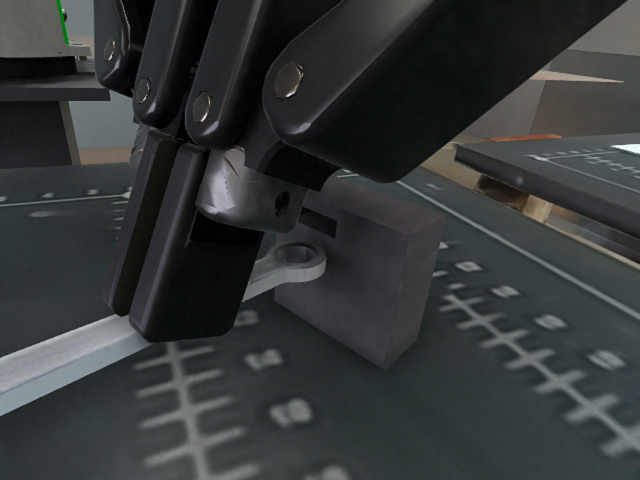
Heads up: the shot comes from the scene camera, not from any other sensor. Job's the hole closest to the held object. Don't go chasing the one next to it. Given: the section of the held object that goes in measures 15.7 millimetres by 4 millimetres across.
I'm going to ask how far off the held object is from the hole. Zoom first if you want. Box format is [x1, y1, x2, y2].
[230, 170, 390, 330]
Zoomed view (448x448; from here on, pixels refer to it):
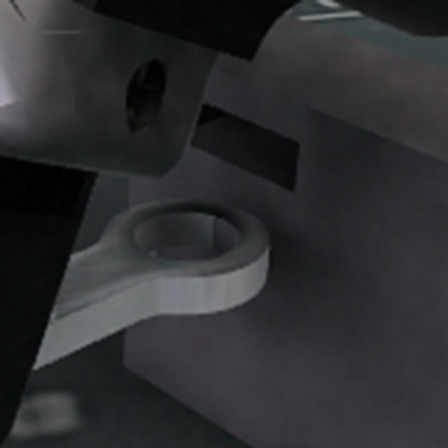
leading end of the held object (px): (245, 229)
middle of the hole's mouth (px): (232, 139)
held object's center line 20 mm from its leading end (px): (92, 294)
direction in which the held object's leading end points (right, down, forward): [0.70, -0.28, 0.66]
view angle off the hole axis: 45.9°
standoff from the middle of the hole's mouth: 1.8 mm
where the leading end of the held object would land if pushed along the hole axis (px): (257, 223)
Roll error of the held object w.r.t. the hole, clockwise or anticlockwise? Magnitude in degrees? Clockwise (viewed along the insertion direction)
anticlockwise, 0.6°
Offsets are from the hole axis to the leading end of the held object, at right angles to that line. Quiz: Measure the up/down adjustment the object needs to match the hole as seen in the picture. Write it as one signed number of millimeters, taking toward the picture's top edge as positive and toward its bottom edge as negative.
+9.0 mm
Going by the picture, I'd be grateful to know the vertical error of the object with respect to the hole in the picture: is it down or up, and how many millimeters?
Down, 9.0 mm
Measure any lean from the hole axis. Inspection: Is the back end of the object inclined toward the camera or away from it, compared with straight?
The back end is inclined 3.0° away from the camera.
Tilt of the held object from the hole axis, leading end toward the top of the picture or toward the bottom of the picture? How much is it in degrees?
down, 2.6°
